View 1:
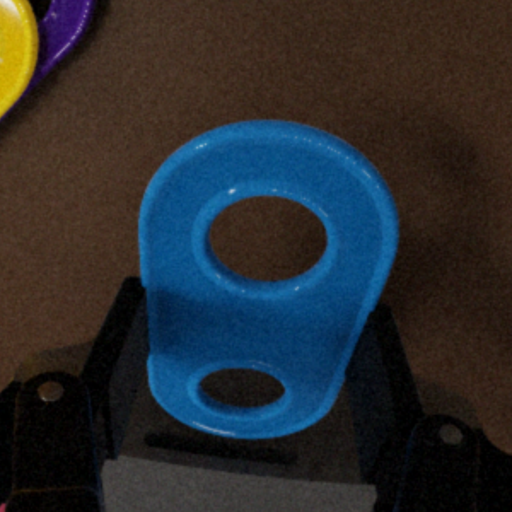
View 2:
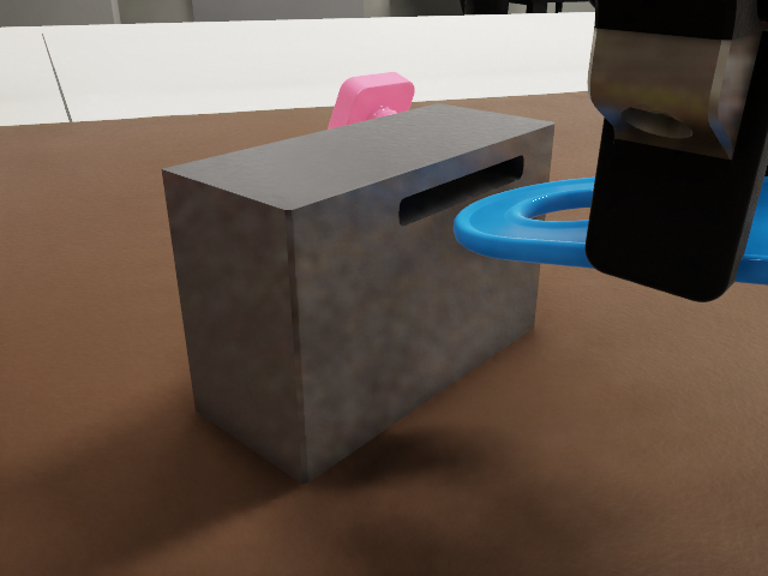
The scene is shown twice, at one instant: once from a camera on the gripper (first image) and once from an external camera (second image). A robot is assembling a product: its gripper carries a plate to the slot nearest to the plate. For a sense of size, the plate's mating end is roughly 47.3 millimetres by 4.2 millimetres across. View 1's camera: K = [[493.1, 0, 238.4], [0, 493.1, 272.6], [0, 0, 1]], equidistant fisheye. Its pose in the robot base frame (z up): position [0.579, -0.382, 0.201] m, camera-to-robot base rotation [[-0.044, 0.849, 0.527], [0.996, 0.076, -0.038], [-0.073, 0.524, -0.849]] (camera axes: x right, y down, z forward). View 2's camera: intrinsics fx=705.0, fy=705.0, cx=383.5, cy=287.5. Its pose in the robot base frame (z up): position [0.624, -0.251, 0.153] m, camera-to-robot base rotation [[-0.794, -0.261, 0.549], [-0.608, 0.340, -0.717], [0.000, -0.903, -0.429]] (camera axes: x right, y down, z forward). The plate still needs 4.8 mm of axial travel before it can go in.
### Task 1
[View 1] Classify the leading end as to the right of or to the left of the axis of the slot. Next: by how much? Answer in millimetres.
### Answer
3.4 mm right
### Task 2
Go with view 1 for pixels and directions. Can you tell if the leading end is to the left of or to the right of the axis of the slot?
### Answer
right
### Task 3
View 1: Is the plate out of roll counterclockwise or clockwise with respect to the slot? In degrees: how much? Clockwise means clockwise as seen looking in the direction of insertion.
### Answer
1° counterclockwise
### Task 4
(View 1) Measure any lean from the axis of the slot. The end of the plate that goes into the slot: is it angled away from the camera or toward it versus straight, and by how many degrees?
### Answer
Away from the camera, 11°
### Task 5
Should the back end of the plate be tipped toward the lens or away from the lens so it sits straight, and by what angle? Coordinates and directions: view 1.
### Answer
Away from the lens, 11°
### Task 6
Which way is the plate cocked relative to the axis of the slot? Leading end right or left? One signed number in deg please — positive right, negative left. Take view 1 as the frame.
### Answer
0
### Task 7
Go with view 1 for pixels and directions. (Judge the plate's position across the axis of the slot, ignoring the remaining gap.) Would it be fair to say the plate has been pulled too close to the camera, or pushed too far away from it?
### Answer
pushed
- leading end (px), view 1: (234, 433)
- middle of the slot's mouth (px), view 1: (221, 449)
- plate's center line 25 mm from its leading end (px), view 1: (242, 391)
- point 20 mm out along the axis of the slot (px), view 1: (228, 408)
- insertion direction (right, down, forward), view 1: [-0.12, 0.84, 0.53]
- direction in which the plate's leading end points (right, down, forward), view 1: [-0.09, 0.73, 0.68]
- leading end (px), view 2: (474, 209)
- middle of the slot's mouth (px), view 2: (467, 187)
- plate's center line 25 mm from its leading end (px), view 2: (575, 213)
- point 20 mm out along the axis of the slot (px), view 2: (542, 206)
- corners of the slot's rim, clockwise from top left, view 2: (398, 199), (524, 153), (522, 177), (398, 228)
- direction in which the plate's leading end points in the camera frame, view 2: [-0.74, -0.11, 0.66]
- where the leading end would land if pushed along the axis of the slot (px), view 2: (457, 205)
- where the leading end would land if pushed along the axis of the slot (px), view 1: (233, 442)
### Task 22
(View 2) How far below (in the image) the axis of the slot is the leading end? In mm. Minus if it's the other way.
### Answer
4.4
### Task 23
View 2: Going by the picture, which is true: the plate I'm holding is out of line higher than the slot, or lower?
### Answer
lower
